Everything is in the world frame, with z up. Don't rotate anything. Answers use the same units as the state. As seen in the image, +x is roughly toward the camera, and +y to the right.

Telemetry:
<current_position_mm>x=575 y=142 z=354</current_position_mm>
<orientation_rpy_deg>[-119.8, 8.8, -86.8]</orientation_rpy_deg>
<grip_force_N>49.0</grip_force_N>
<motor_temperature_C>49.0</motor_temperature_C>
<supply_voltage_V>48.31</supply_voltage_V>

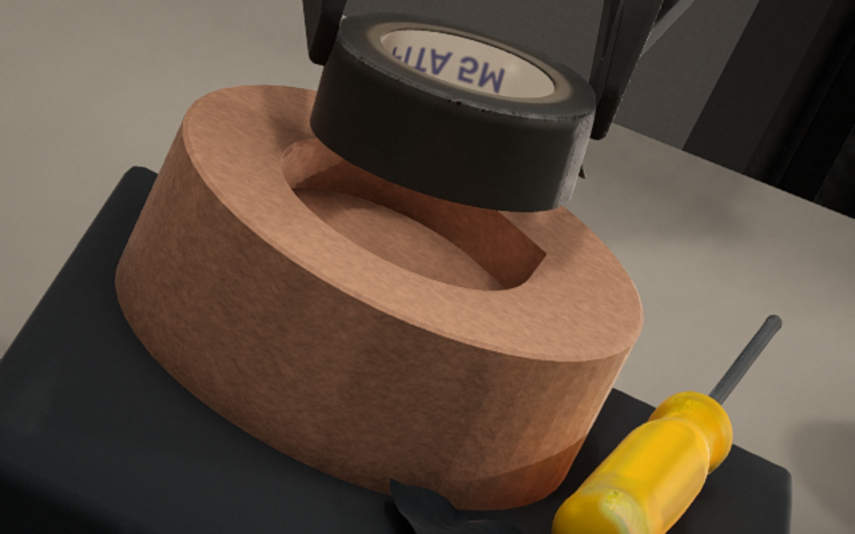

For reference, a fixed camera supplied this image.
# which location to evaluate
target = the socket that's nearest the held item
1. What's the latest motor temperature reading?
49.0 C
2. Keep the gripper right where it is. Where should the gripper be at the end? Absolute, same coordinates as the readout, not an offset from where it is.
x=575 y=142 z=354
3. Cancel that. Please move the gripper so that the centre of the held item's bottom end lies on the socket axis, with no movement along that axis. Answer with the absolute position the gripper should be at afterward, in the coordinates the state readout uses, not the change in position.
x=578 y=141 z=354
